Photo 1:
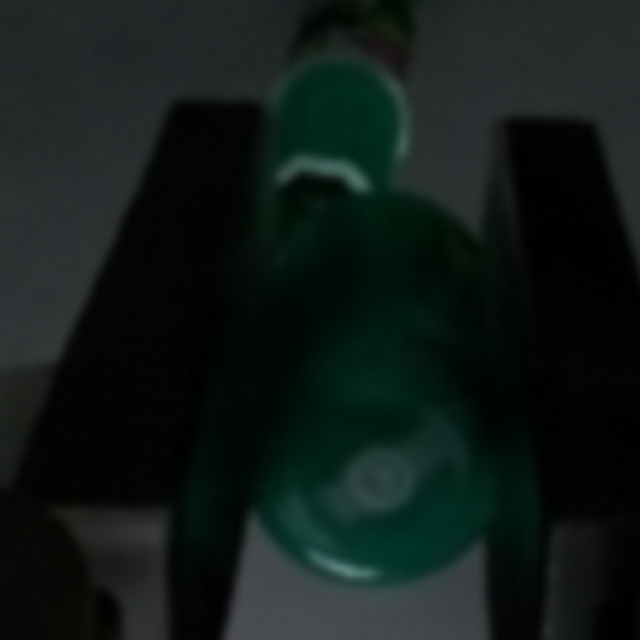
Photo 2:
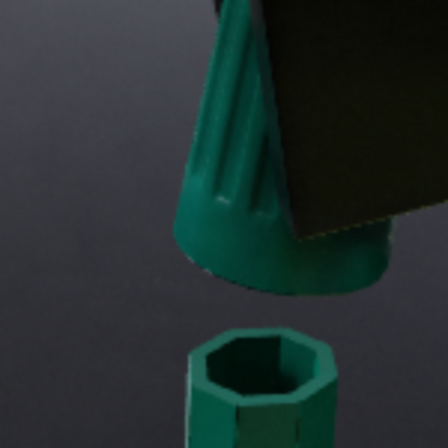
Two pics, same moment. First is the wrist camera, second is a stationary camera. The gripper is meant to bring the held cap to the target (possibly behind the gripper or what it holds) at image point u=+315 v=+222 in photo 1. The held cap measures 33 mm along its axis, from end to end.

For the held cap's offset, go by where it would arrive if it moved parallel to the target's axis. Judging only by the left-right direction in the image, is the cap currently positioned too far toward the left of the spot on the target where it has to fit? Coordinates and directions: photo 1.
No
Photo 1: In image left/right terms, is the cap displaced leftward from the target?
No
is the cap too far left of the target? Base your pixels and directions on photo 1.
no
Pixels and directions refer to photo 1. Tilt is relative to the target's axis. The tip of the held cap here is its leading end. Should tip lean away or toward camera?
toward
